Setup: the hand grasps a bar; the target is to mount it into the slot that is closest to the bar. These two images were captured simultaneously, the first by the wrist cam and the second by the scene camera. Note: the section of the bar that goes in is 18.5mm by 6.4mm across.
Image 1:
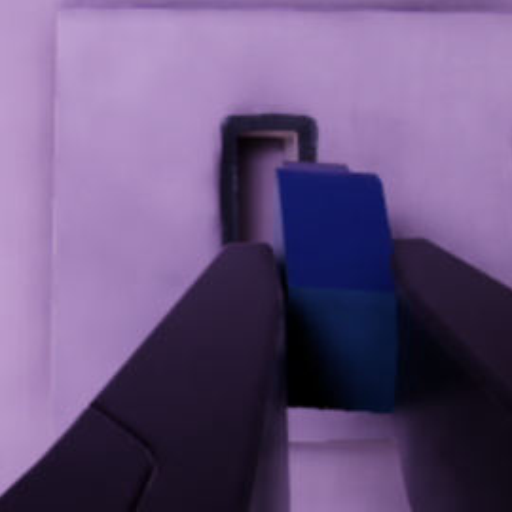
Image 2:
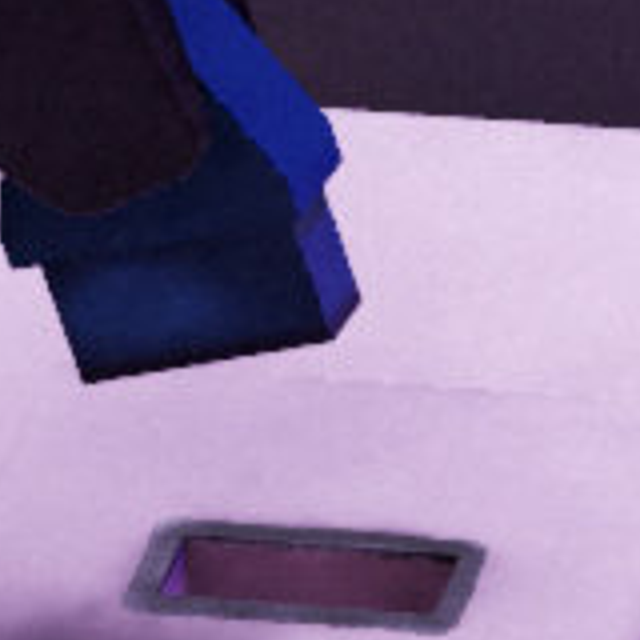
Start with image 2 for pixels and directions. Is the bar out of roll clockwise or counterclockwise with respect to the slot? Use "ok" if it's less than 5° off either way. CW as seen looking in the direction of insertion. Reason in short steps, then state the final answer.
Across its leading end, its midline runs from [98, 364] to [348, 320]
Matched to the slot, that would run from [96, 366] to [350, 318]
So it's rolled about 3° clockwise
Final answer: ok
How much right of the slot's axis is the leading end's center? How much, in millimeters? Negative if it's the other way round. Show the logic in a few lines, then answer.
Leading end at [222, 342], slot at [308, 574]
Gap along the axis ≈ 18.5 mm
Pushed straight in, it lands at [244, 576]
Its miss has a component of 64.2 px left
Scale that way ≈ 14.91 px/mm
Offset = 64.2 / 14.91 = 4.3 mm
Final answer: -4.3
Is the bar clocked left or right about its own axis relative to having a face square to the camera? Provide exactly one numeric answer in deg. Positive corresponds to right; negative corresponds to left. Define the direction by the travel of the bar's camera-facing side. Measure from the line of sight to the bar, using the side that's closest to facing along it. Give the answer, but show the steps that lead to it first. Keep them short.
Across its leading end, its midline runs from [98, 364] to [348, 320]
Square to the camera, that would run from [90, 389] to [354, 295]
So it's rolled about 27° left
Final answer: -27
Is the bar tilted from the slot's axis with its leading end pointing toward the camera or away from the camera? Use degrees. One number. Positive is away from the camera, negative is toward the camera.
-11
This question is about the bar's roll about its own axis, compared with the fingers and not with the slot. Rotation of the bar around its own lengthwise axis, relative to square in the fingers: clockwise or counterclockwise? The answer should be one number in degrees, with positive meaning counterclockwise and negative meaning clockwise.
-6
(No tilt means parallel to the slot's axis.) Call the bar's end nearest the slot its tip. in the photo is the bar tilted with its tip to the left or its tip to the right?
right
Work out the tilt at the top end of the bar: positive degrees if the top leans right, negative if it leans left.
-14°
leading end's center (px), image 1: [309, 253]
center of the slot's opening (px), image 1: [269, 213]
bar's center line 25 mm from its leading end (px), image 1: [339, 347]
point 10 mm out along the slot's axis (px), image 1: [284, 212]
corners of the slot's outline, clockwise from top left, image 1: [235, 129], [299, 129], [303, 300], [237, 300]
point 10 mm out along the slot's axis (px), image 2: [297, 448]
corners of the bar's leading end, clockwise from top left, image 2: [114, 343], [363, 299], [333, 341], [82, 385]
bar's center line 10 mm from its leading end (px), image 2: [175, 208]
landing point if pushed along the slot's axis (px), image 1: [277, 251]
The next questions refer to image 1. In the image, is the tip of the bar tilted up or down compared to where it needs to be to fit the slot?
up
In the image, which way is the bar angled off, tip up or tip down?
Tip up
